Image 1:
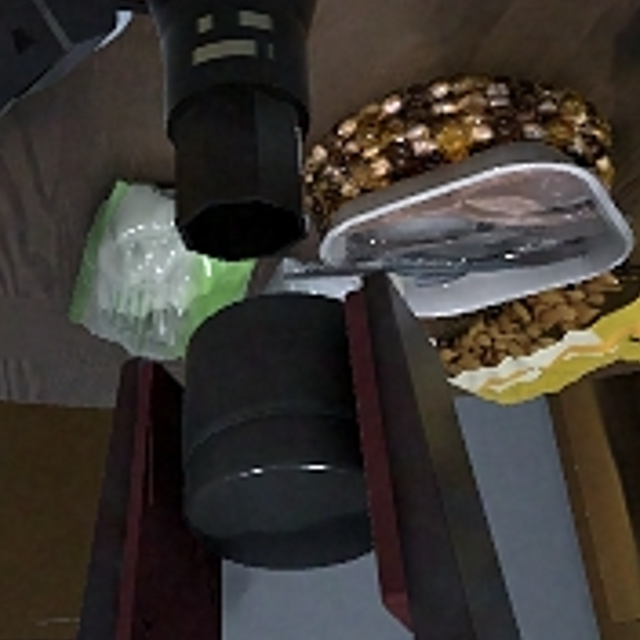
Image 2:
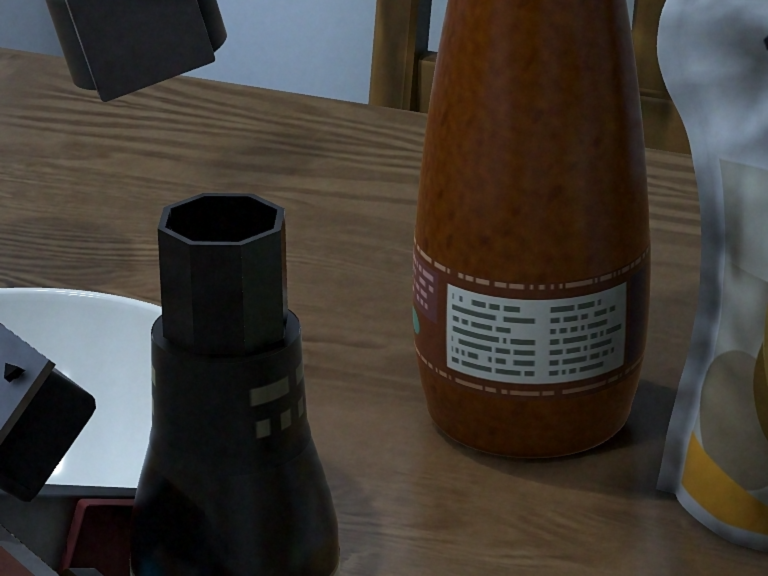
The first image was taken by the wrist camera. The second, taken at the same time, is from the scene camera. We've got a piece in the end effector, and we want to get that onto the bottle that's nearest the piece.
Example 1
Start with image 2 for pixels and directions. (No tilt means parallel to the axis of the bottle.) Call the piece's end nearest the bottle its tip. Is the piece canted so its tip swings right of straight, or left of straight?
Right
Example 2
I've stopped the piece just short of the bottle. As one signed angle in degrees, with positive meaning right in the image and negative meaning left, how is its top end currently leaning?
-15°
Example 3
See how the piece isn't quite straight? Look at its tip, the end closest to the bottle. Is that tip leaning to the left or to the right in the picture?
Right
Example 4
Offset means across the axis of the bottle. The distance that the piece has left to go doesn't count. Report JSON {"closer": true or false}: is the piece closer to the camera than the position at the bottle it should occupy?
{"closer": false}
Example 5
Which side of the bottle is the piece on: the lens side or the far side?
the far side
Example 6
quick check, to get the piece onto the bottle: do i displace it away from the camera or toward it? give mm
toward the camera, 9.6 mm
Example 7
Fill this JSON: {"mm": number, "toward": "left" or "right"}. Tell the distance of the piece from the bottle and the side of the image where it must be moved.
{"mm": 12.7, "toward": "right"}
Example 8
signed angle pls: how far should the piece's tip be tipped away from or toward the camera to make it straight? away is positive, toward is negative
+3°
